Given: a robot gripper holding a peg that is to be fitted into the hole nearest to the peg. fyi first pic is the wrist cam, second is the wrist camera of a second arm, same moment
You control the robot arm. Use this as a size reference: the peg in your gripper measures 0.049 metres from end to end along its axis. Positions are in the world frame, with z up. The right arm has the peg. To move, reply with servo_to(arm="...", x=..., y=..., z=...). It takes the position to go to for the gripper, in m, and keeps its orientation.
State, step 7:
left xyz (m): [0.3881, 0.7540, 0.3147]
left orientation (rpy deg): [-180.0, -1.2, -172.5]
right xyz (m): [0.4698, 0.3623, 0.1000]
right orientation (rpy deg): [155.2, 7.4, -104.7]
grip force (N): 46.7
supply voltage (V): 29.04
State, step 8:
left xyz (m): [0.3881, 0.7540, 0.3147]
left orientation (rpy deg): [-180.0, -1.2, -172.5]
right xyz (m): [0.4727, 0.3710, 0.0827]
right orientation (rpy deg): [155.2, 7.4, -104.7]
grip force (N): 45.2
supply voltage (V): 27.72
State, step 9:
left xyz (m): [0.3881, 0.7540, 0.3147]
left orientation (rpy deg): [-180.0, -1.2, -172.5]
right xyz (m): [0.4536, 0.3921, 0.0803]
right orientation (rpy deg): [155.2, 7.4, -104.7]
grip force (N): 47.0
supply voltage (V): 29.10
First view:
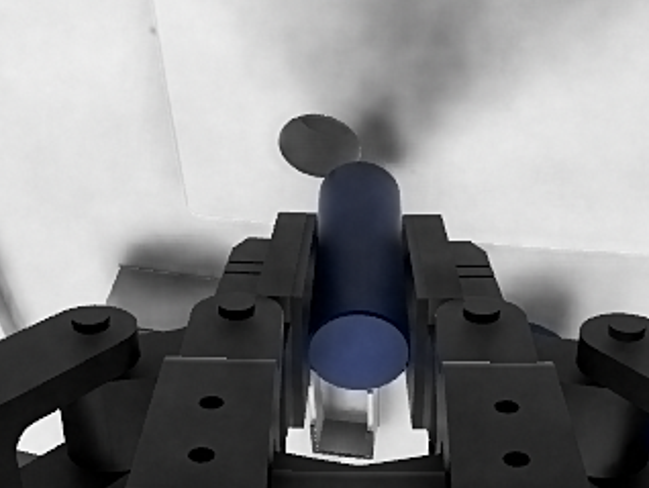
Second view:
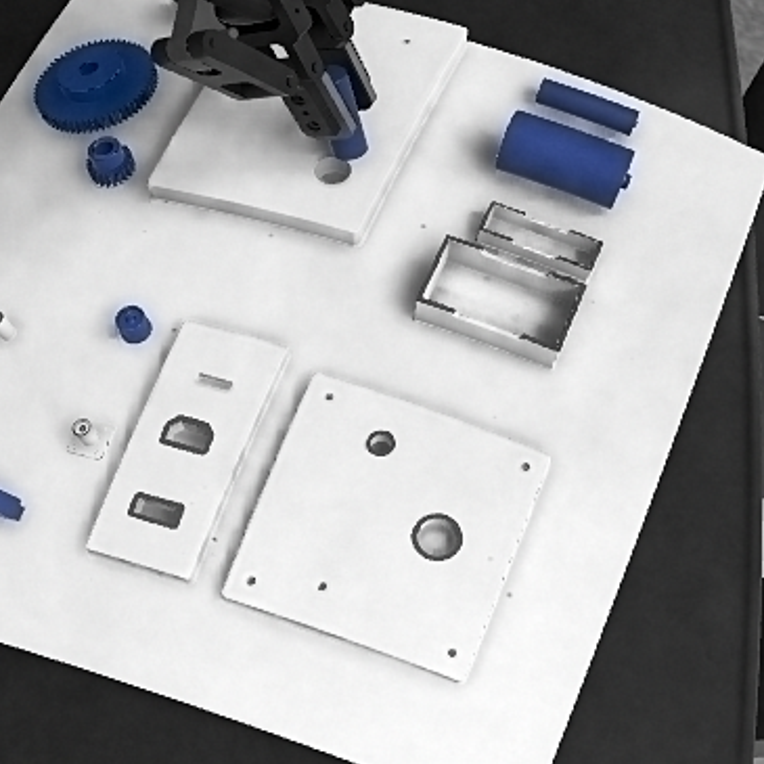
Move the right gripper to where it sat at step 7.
servo_to(arm="right", x=0.4698, y=0.3623, z=0.1000)
